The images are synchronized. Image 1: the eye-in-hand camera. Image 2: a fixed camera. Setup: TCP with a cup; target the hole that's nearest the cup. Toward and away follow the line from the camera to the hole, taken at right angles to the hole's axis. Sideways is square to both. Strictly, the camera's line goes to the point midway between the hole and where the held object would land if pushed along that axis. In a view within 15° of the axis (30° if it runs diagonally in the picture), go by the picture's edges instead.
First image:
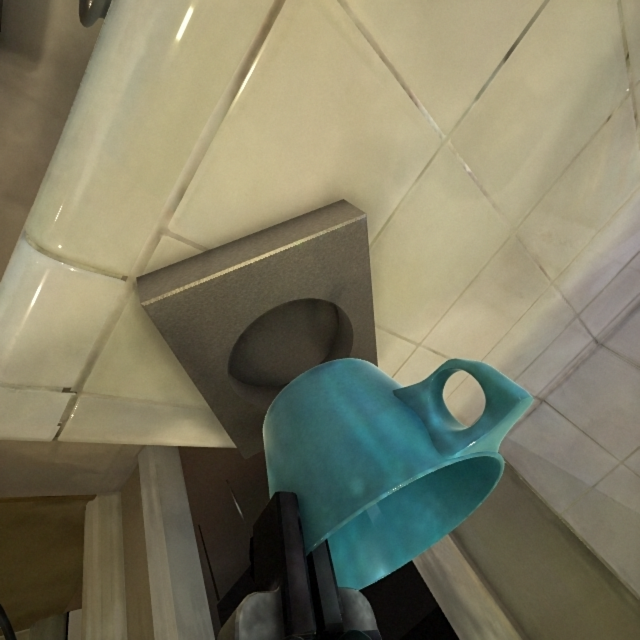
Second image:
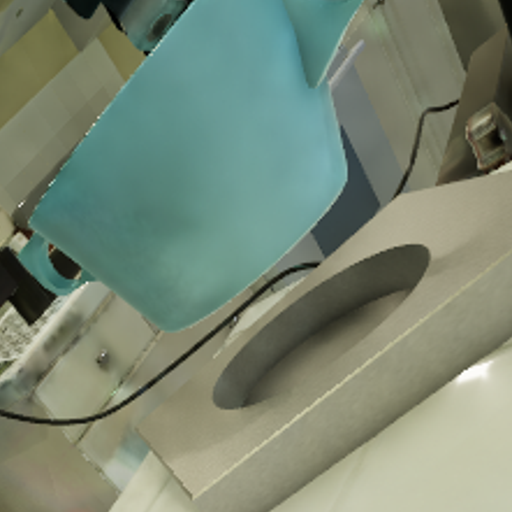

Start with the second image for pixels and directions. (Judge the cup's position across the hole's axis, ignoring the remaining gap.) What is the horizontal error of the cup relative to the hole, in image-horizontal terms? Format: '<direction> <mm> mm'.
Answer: left 4.5 mm

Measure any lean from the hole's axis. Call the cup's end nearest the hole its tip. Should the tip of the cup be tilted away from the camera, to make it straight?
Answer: Yes

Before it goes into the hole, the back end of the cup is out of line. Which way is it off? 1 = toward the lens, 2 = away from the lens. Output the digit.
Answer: 2

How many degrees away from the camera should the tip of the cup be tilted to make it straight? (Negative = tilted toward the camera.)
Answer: 1.6°

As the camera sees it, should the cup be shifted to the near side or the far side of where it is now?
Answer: the far side

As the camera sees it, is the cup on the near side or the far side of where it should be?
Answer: the near side

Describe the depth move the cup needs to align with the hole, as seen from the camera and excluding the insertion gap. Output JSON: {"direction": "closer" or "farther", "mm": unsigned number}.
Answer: {"direction": "farther", "mm": 1.8}
